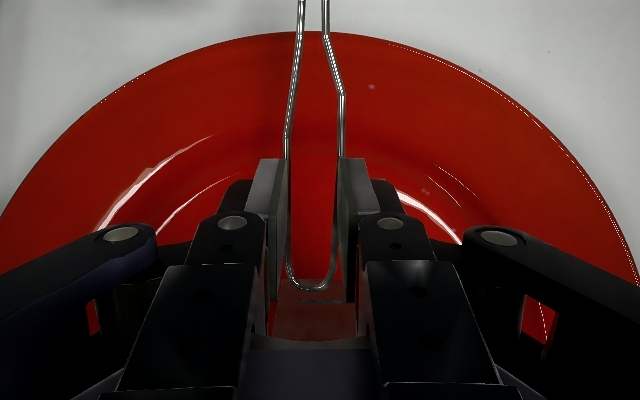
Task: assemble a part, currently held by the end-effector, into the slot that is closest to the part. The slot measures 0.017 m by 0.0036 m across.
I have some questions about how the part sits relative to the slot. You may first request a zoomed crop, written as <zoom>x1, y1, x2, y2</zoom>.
<zoom>100, 30, 420, 350</zoom>
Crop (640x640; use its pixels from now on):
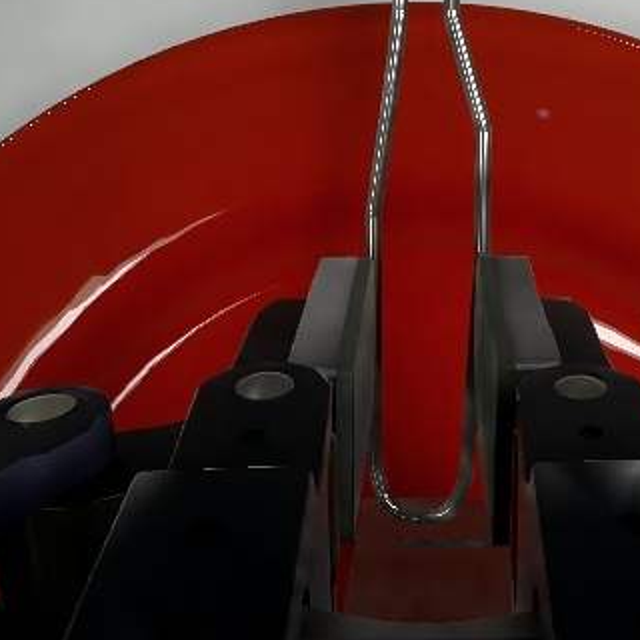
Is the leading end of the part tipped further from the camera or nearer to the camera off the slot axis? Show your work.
If it were straight, the part would be seen about 74° from end-on
It's seen about 64° from end-on
Its back end leans 74 - 64 = 10° nearer to the camera, so its leading end points further from the camera
Answer: Further
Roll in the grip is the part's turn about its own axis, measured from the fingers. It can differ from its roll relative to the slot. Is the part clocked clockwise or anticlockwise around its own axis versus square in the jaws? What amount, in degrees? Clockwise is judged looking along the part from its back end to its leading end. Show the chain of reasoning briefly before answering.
Across its leading end, its midline runs from [386, 518] to [449, 527]
Square in the fingers, that would run from [384, 522] to [450, 523]
So it's rolled about 15° clockwise
Answer: 15° clockwise
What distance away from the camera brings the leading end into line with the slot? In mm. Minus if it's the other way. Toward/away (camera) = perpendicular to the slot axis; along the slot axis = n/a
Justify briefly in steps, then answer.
Leading end at [417, 522], slot at [454, 543]
Gap along the axis ≈ 5.2 mm
Pushed straight in, it lands at [416, 557]
Its miss has a component of 15.6 px nearer to the camera
Scale that way ≈ 2.01 px/mm
Offset = 15.6 / 2.01 = 7.8 mm
Answer: 7.8
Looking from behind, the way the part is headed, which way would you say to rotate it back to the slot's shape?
Counterclockwise.
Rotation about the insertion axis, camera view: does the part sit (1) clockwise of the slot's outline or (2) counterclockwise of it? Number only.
1
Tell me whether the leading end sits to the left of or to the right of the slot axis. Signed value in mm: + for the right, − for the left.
-5.6
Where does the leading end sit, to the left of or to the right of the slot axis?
Left
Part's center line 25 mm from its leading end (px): [422, 357]
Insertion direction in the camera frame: [-0.02, 1.00, 0.09]
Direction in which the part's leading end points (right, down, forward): [-0.03, 0.96, 0.26]
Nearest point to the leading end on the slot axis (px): [455, 509]
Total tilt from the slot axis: 10°
